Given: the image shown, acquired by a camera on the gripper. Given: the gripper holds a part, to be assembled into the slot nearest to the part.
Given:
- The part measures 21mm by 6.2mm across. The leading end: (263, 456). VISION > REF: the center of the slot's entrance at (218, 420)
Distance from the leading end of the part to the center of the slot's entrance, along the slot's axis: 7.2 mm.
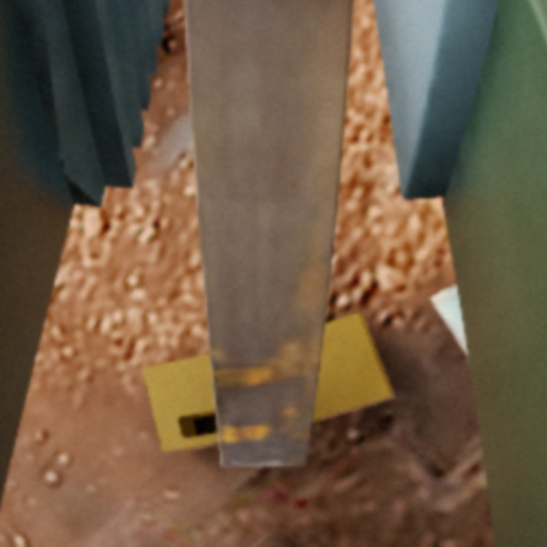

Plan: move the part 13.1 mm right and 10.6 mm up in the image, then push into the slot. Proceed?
No. That move goes the wrong way. Swing the part's back end 9° left and 24° down in the image, pivoting on its leading end. Turn it 12° counterclockwise, as seen from its back end. Shift the part 13.1 mm left and 10.6 mm up in the image. Then push it straight in.
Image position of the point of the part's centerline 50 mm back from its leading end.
(265, 377)
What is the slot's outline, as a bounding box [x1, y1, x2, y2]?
[177, 401, 261, 438]
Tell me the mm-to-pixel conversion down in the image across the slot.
3.2
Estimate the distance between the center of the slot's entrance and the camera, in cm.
22.4 cm
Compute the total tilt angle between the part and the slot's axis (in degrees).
26°
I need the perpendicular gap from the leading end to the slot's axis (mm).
16.9 mm
